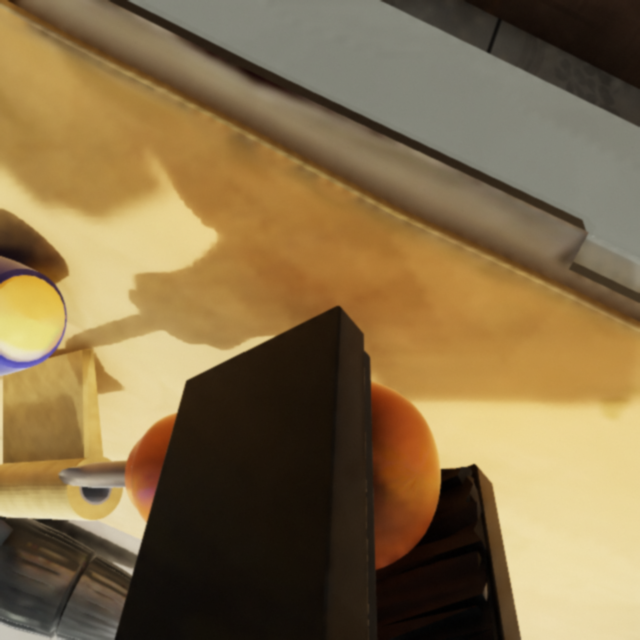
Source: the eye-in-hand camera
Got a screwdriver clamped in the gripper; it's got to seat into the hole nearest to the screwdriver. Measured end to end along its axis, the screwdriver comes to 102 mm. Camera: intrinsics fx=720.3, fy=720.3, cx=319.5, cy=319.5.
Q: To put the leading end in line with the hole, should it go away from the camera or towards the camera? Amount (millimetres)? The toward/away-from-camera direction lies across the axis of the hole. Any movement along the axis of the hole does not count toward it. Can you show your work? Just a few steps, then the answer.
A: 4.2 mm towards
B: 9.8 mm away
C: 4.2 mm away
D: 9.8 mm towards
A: Leading end at (60, 475), hole at (96, 487)
Gap along the axis ≈ 0.3 mm
Pushed straight in, it lands at (59, 475)
Its miss has a component of 37.1 px towards the camera
Scale that way ≈ 3.78 px/mm
Offset = 37.1 / 3.78 = 9.8 mm
Answer: B
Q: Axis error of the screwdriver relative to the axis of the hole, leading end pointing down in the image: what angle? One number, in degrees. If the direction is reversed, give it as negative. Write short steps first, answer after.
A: Leading end at (60, 475)
50 mm back along its center line: (191, 474)
If it were straight, that would be at (191, 470)
The difference has a component of 4.0 px down in the image
At about 5.32 px/mm, that's 4.0 / 5.32 = 0.8 mm
Its tail end leans asin(0.8 / 50) = 1° that way, so its leading end points up in the image
Answer: -1
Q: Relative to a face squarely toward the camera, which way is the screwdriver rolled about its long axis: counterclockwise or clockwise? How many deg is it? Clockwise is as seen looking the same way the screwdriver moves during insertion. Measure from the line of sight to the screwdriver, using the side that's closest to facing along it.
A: Counterclockwise, 8°
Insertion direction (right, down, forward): [-0.74, 0.16, 0.65]
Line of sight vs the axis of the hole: 31°
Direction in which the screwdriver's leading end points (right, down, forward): [-0.74, 0.14, 0.65]
